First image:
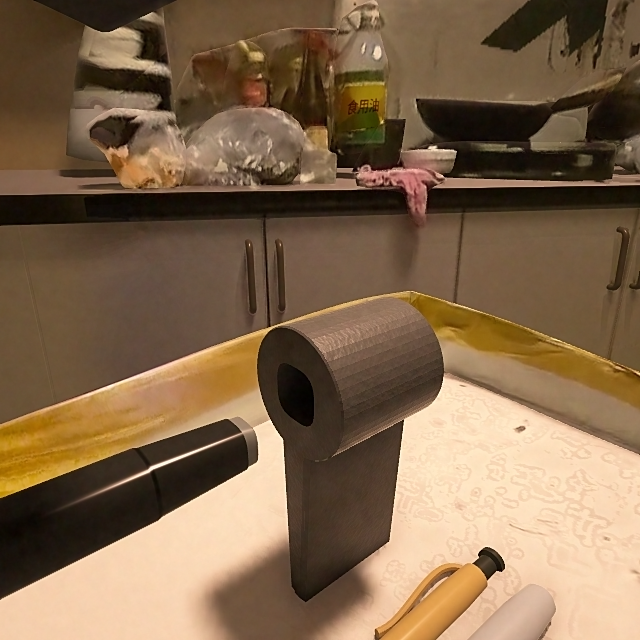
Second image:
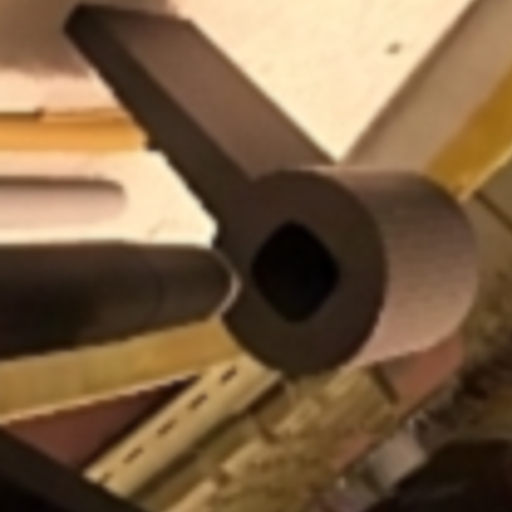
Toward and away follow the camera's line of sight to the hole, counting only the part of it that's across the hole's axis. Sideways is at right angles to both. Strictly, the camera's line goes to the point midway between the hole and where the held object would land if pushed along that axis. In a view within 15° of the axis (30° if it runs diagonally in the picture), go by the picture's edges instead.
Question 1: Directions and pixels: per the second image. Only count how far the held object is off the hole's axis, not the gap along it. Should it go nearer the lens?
Yes
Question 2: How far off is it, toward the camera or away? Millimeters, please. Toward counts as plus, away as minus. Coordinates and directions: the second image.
-6.1 mm
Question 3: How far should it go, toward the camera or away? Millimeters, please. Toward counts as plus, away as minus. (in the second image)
+6.1 mm
